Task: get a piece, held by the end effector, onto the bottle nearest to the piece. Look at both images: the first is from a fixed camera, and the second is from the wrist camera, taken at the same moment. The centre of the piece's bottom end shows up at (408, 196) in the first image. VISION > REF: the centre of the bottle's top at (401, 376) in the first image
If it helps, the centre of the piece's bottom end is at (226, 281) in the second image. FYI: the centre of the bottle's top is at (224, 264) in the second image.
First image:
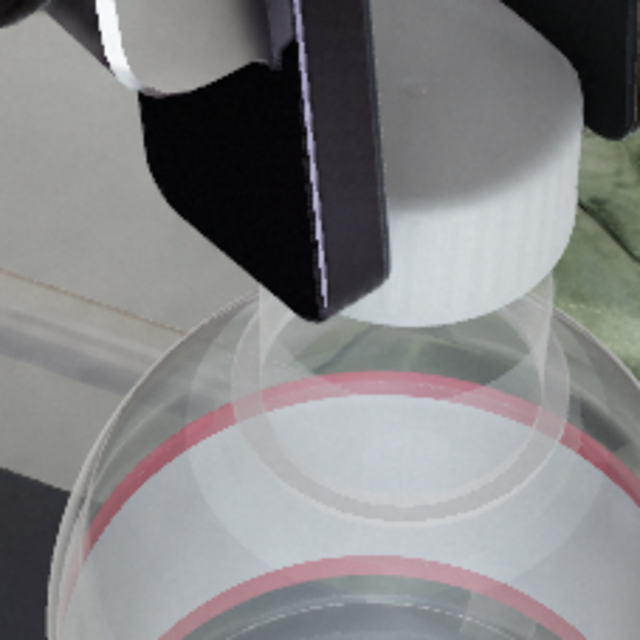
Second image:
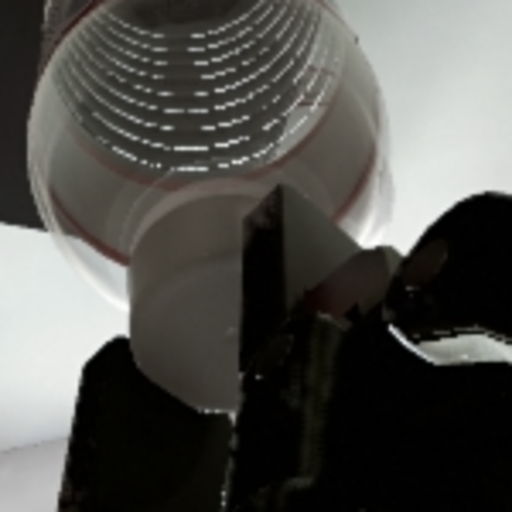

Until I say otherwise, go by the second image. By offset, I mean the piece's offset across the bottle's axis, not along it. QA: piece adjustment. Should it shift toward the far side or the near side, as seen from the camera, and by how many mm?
Far side, 7.1 mm

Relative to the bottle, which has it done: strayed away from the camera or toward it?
toward

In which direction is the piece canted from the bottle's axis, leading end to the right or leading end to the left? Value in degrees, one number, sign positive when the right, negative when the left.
0
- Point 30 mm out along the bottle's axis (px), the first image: (413, 134)
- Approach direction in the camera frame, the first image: [-0.04, 0.65, 0.76]
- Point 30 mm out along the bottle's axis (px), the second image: (240, 391)
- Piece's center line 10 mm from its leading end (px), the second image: (231, 323)
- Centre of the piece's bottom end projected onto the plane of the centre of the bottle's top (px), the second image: (219, 224)
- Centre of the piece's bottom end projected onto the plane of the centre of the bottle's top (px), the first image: (402, 311)
